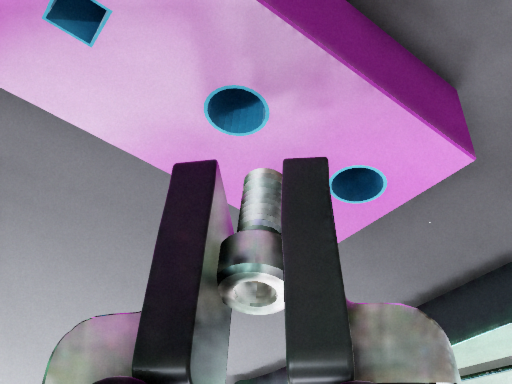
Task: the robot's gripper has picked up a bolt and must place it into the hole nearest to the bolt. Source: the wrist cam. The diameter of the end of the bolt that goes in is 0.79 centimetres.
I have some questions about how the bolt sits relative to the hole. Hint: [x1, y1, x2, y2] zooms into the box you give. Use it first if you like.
[100, 30, 410, 340]
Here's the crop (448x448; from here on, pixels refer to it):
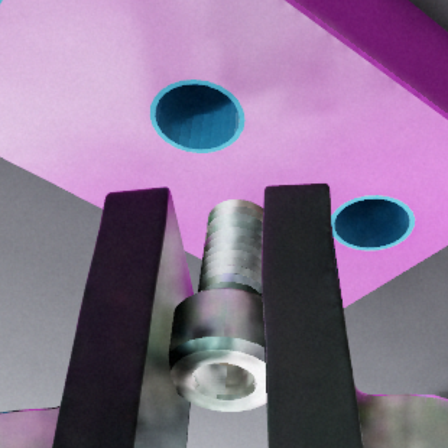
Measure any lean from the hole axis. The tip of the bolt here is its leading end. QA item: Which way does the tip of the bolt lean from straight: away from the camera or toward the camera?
The tip leans 4° away from the camera.
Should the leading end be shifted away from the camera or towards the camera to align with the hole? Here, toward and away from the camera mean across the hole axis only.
towards
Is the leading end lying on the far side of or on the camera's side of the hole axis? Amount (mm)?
1.7 mm to the far side
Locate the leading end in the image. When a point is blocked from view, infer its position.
[239, 222]
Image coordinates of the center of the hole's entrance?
[197, 118]
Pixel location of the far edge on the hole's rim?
[194, 149]
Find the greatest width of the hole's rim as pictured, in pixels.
85
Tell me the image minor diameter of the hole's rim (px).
64
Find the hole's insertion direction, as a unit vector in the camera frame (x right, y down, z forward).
[0.07, -0.76, 0.65]
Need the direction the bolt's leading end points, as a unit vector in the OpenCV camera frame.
[0.08, -0.71, 0.70]
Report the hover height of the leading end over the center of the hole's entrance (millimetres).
16.7
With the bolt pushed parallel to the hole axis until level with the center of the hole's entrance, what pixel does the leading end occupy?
[246, 133]
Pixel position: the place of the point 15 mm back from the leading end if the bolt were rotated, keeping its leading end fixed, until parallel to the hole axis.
[231, 323]
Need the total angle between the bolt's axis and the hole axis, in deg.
5
